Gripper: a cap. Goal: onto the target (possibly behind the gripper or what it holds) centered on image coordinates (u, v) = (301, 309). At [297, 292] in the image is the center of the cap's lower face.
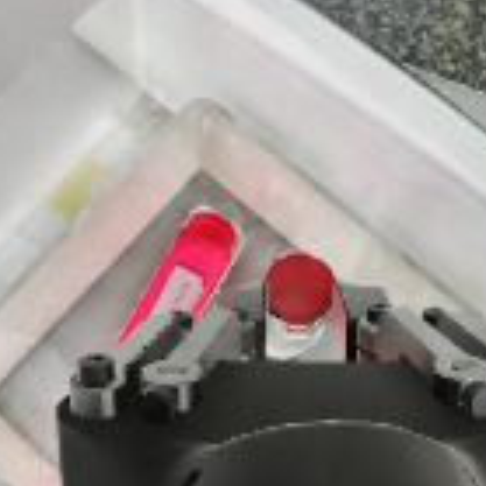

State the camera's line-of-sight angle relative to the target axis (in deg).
12

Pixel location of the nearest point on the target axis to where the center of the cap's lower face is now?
[302, 308]

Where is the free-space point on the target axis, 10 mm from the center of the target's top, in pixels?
[306, 305]

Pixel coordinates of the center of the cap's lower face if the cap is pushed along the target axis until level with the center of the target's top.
[296, 293]

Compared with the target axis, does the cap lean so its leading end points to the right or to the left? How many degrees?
6° right

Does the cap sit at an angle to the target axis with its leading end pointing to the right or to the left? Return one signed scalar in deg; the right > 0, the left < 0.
6

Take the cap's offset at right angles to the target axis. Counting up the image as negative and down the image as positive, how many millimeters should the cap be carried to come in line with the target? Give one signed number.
+5 mm

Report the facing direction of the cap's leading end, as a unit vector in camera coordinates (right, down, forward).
[0.09, 0.33, 0.94]

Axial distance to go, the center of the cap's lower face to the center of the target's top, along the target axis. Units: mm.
Hard to tell when looking along the axis: probably 0 to 20 mm. A look from the side would help.
